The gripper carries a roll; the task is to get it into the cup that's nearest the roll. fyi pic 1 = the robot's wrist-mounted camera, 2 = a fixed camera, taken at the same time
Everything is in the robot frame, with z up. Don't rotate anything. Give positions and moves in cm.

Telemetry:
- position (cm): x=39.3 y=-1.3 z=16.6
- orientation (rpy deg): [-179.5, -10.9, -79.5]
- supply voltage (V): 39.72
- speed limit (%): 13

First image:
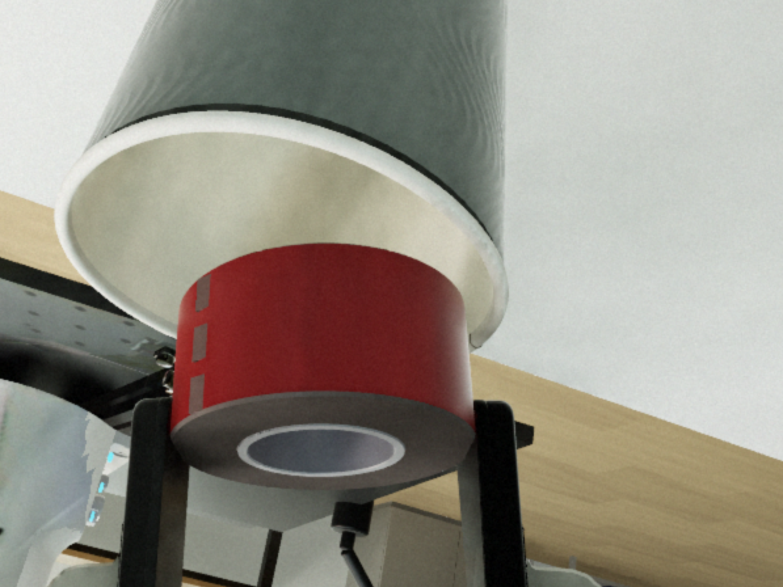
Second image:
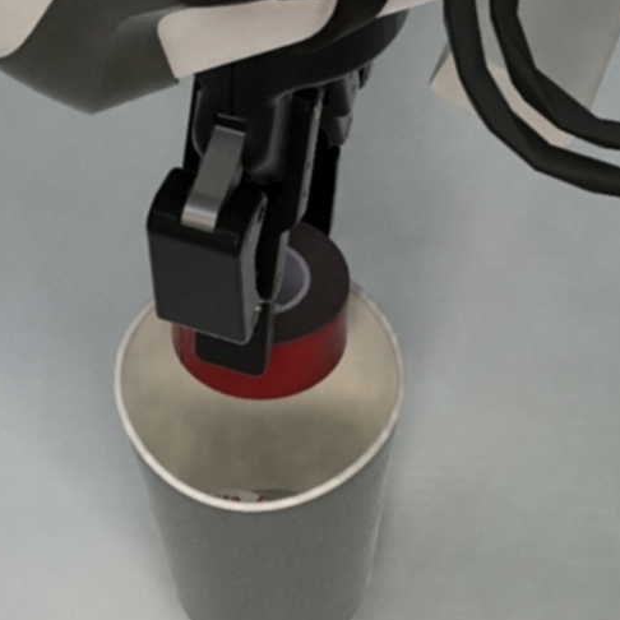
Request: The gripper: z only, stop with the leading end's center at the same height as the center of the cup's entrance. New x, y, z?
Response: x=39.3 y=-1.3 z=15.7
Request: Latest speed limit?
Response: 13%
